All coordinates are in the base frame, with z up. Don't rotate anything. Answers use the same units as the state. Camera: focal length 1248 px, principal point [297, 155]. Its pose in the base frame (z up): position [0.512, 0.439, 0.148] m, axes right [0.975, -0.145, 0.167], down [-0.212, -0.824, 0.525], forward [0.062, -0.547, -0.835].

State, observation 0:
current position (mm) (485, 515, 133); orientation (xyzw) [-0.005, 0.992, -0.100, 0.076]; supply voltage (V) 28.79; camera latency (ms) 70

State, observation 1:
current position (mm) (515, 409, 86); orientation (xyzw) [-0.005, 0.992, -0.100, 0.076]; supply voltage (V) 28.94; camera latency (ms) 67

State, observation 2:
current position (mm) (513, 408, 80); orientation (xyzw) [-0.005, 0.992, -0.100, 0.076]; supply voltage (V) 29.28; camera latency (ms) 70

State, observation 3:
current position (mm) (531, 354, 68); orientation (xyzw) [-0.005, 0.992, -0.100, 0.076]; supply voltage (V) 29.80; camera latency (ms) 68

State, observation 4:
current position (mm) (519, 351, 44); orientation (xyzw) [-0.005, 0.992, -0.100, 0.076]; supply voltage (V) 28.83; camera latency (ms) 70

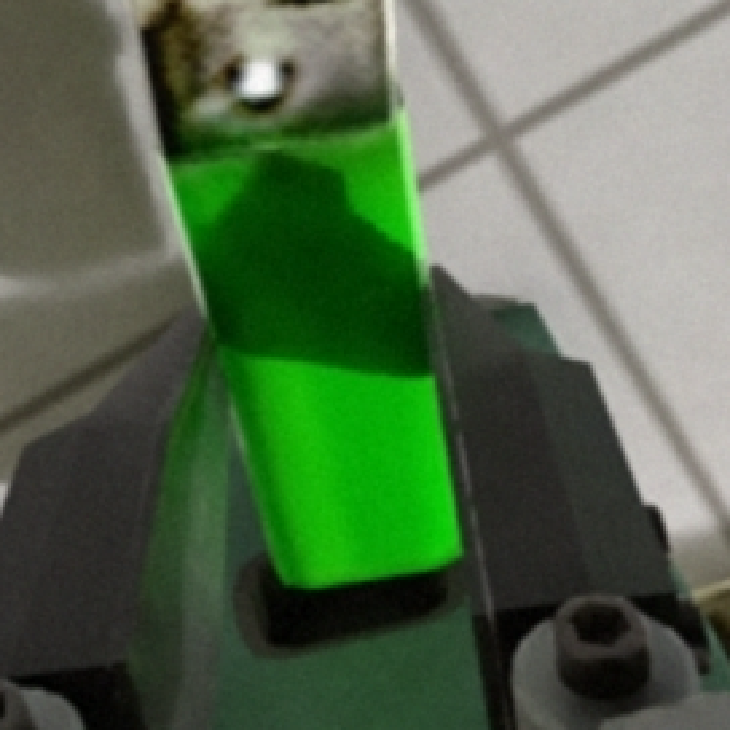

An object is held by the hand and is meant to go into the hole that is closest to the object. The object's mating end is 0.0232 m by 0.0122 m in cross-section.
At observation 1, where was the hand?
(515, 409, 86)

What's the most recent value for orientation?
[-0.005, 0.992, -0.100, 0.076]

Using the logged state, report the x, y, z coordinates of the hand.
(519, 351, 44)

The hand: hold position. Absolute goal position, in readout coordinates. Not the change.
(519, 351, 44)
